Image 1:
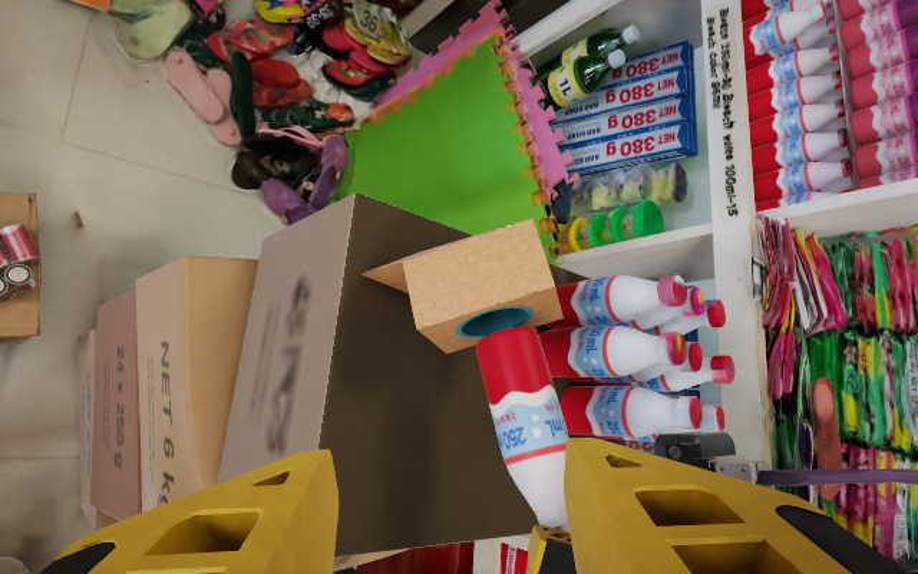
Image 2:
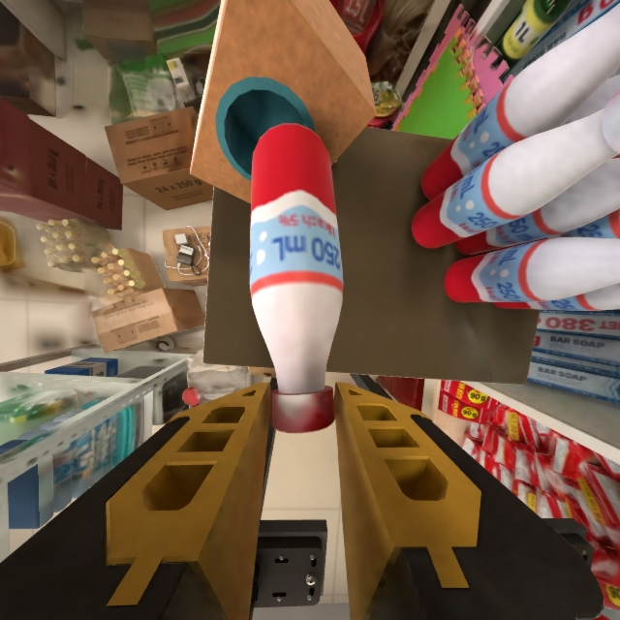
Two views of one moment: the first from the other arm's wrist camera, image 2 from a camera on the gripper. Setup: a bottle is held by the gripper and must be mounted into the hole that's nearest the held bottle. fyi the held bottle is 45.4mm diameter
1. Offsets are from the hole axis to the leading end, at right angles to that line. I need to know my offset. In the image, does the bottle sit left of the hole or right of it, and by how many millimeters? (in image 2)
Right of it, 13.5 mm
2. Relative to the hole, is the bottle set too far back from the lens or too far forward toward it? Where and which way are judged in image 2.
Too far back from the lens, 3.8 mm.
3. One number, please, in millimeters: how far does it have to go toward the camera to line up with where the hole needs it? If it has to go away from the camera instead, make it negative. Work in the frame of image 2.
+3.8 mm
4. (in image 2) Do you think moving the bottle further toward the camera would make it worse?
No
